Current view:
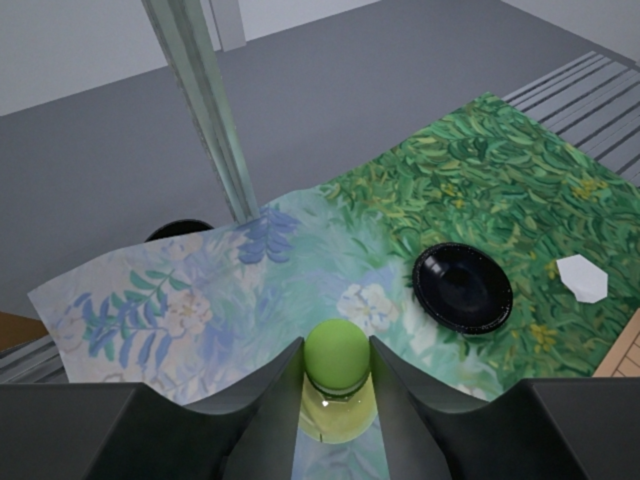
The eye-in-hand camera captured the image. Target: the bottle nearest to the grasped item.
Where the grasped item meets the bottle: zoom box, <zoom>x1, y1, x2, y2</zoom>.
<zoom>260, 290, 410, 440</zoom>
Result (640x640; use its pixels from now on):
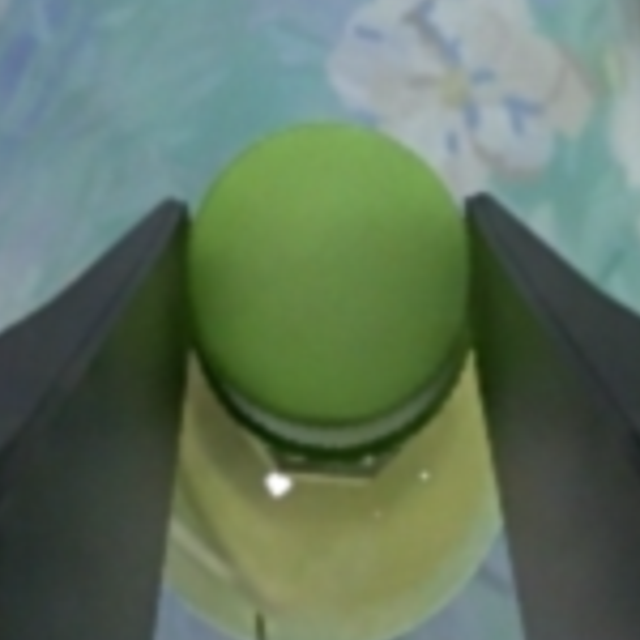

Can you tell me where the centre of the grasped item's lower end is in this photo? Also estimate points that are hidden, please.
(330, 299)

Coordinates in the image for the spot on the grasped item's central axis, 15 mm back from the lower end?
(328, 273)

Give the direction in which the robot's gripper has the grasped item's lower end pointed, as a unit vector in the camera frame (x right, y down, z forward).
[0.07, 0.53, 0.85]

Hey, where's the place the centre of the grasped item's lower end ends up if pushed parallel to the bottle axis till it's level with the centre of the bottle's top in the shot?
(326, 310)

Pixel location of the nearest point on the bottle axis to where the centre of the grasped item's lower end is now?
(336, 346)

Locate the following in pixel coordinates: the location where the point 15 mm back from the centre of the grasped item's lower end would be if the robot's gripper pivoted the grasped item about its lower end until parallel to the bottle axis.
(339, 275)

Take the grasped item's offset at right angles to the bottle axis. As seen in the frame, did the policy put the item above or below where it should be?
Above

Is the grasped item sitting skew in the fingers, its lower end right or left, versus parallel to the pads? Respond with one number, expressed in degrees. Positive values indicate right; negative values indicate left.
0.0

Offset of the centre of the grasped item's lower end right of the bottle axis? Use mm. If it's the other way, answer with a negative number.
-0.5

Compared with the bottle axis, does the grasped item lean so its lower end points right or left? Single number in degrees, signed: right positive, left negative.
4.4

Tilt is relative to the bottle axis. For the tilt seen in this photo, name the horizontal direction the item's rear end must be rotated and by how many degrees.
Right, 4.4°

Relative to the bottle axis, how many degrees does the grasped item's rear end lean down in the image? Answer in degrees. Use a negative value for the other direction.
-0.9
